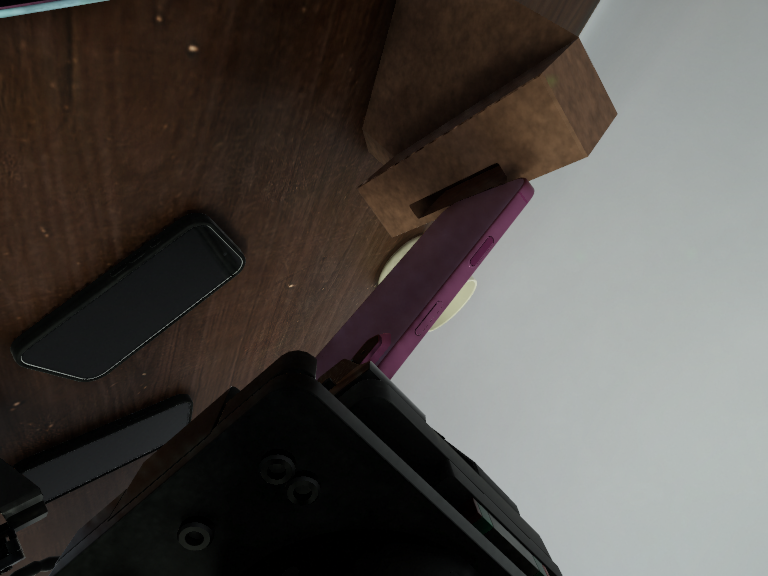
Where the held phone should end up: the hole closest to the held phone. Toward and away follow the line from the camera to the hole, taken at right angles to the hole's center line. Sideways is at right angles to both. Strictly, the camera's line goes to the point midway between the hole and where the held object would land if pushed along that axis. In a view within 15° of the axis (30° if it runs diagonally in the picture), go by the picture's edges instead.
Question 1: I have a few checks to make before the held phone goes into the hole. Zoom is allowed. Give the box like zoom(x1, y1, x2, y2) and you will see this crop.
zoom(280, 0, 750, 470)
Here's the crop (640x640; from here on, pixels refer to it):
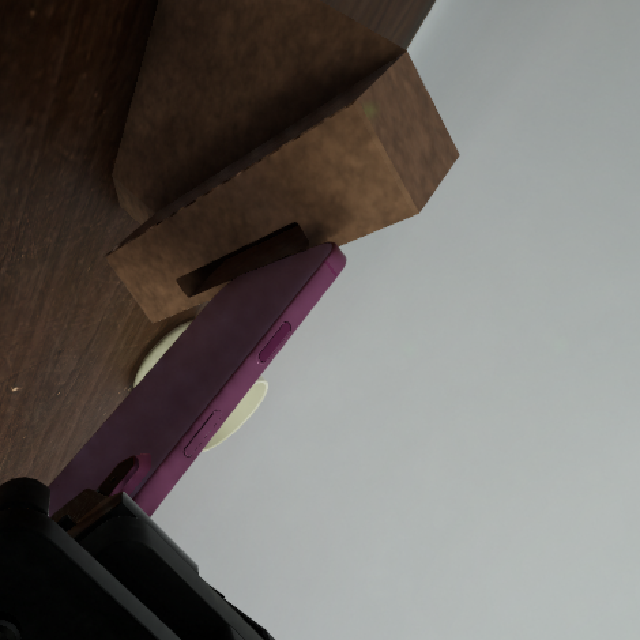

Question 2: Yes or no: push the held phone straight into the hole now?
No. Swing the held phone's back end 12° towards the camera, pivoting on its leading end. Shift the held phone 16 mm left and 23 mm away from the camera. Then slide it straight in.

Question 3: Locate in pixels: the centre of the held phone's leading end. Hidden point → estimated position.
[286, 265]

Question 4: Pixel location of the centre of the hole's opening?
[236, 264]

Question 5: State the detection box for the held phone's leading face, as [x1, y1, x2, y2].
[238, 237, 345, 287]

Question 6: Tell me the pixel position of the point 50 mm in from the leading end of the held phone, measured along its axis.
[216, 350]

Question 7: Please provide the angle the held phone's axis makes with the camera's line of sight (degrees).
52°

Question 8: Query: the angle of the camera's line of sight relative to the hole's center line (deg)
43°

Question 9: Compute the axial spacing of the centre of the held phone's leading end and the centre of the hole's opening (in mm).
6 mm

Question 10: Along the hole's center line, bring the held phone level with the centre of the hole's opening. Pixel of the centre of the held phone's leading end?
[293, 257]

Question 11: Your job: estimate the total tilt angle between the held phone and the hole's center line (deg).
12°

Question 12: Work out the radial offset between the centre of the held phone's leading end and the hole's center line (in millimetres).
28 mm
